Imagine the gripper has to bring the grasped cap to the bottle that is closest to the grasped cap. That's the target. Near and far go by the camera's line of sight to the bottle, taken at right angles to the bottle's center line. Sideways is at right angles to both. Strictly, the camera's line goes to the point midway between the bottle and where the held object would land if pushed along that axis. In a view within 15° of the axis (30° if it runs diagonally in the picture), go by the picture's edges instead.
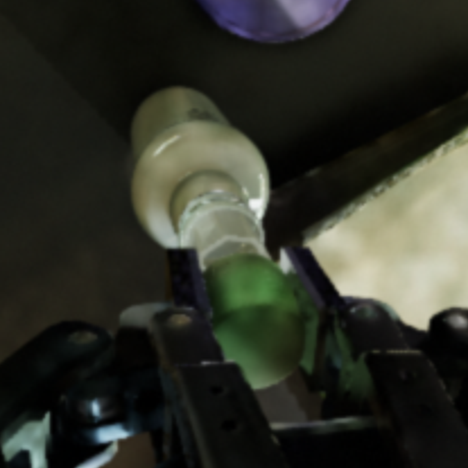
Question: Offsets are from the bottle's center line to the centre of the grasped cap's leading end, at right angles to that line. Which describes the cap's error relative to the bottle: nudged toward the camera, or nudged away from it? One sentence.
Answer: It's nudged away from the camera.

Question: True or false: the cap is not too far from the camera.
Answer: False

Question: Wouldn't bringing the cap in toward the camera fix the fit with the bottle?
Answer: Yes

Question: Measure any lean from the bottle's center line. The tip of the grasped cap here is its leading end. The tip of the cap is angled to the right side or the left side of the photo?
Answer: It is angled to the right side.

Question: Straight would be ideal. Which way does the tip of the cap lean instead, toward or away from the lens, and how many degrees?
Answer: Toward the lens, 5°
